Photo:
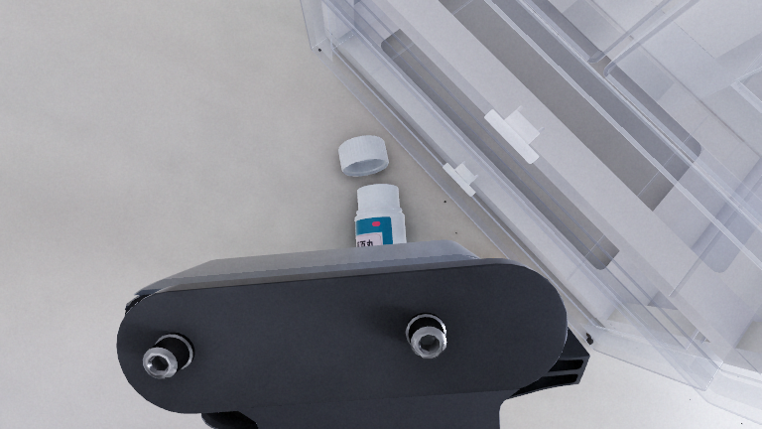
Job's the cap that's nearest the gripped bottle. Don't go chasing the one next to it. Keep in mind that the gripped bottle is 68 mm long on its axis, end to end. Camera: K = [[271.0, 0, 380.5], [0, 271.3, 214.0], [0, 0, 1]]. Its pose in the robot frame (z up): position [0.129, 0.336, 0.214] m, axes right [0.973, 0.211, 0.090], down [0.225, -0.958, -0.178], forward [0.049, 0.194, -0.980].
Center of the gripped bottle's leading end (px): [377, 189]
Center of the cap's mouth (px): [365, 168]
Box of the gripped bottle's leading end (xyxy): [357, 183, 398, 195]
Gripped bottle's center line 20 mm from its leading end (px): [379, 216]
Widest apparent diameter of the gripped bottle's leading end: 41 px
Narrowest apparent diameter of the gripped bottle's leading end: 11 px
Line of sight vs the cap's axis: 71 degrees
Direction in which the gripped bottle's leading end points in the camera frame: [-0.07, -0.98, 0.17]
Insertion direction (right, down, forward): [-0.20, -0.97, 0.16]
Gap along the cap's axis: 18.0 mm
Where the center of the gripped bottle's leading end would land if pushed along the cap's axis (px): [373, 167]
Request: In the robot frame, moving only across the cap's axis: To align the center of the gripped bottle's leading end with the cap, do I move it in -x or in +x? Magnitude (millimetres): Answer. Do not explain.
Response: 5.4 mm -x
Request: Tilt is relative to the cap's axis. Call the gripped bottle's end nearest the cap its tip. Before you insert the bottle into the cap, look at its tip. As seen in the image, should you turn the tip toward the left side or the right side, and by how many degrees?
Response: The left side, 7 degrees
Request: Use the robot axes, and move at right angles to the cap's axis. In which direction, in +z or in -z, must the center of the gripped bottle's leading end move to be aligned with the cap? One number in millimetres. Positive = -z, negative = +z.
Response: -1.2
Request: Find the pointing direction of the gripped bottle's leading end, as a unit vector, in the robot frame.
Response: [-0.28, 0.96, 0.00]
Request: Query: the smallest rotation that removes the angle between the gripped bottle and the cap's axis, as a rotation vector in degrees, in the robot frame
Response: [0, 0, 8]
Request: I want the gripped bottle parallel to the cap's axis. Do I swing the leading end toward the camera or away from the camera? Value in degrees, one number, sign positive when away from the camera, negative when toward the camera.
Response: -1
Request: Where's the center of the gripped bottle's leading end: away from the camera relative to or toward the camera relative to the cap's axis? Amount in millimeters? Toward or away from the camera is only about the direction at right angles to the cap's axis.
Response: Hard to tell from this view: somewhere between 5.0 mm toward and 5.0 mm away. A closer look or another angle would help.
